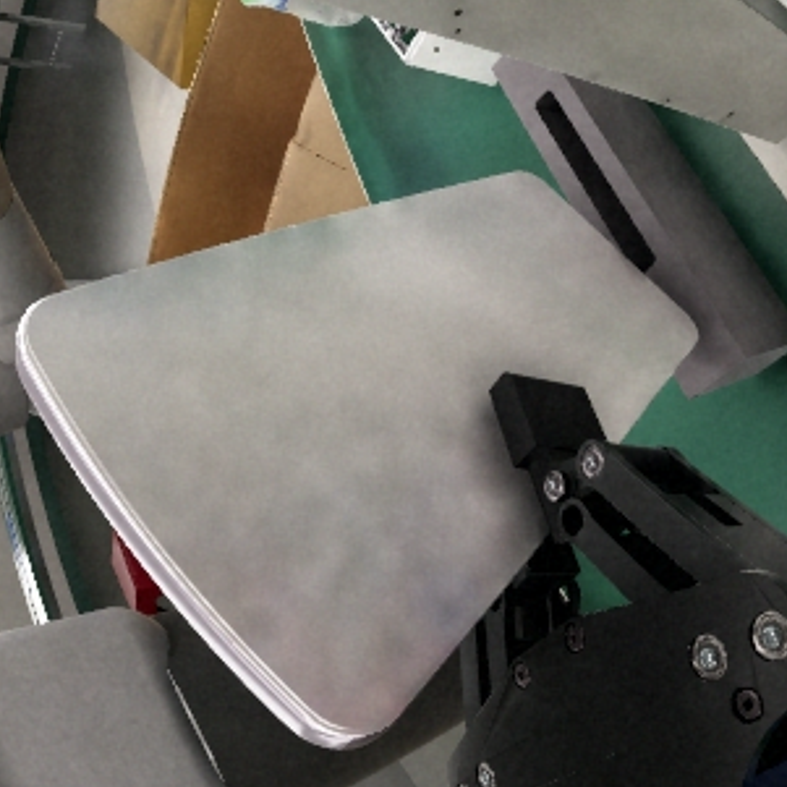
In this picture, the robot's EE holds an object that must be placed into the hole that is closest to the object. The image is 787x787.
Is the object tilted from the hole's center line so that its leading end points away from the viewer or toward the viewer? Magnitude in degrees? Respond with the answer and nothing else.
Away, 14 deg
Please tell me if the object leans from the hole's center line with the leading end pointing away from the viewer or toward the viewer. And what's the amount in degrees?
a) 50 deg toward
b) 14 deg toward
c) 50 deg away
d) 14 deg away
d
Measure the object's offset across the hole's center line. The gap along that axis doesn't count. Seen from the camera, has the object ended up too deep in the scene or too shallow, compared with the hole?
Too shallow
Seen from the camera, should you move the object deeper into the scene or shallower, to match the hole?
Deeper
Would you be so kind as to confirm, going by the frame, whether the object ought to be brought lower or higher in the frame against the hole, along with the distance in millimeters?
Higher, 25.4 mm
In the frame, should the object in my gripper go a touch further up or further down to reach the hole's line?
up
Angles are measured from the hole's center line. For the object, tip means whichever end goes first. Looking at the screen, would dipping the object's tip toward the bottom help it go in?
Yes
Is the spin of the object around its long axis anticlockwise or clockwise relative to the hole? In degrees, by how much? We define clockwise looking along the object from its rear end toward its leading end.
Anticlockwise, 9 deg
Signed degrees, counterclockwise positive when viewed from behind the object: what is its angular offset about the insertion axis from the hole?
+9
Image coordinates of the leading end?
(608, 255)
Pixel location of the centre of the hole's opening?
(590, 177)
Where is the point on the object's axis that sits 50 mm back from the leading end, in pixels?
(537, 297)
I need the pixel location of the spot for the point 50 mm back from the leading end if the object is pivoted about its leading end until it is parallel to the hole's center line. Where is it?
(499, 255)
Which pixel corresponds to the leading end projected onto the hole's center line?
(569, 173)
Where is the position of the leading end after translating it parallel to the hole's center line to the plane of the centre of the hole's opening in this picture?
(629, 255)
